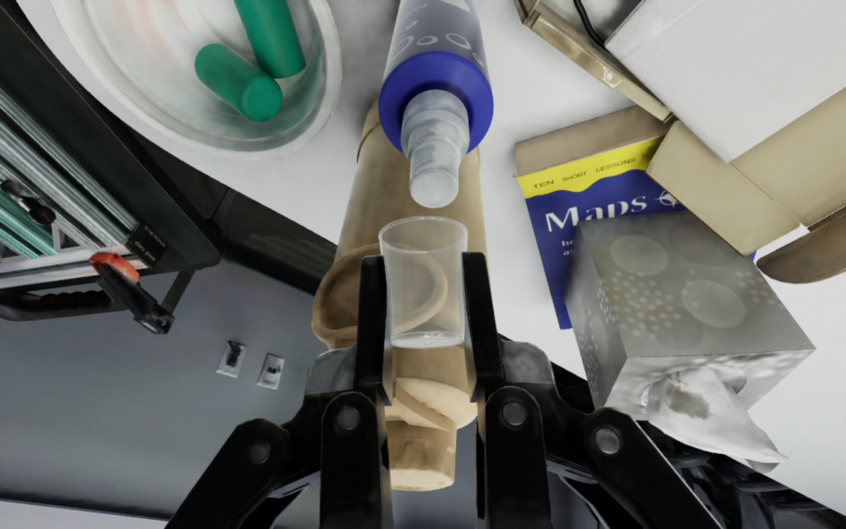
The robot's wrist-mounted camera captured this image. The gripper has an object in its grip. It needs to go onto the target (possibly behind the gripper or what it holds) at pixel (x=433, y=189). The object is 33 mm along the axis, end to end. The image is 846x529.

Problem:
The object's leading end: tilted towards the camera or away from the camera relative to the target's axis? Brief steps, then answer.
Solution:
If it were straight, the object would be seen about 45° from end-on
It's seen about 67° from end-on
Its back end leans 67 - 45 = 22° away from the camera, so its leading end points towards the camera
=> towards
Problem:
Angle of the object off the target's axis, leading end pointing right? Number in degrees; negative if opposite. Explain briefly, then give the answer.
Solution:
Leading end at [423, 235]
30 mm back along its center line: [426, 332]
If it were straight, that would be at [419, 316]
The difference has a component of 7.6 px right
At about 3.66 px/mm, that's 7.6 / 3.66 = 2.1 mm
Its back end leans asin(2.1 / 30) = 4° that way, so its leading end points left
=> -4
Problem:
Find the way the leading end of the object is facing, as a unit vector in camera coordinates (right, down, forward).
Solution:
[-0.03, -0.94, 0.33]
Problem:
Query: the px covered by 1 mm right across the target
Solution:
2.8
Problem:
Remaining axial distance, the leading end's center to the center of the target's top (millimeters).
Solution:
23.7 mm
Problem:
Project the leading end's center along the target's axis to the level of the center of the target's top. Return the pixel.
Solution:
[425, 187]
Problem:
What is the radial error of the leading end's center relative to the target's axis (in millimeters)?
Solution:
3.1 mm
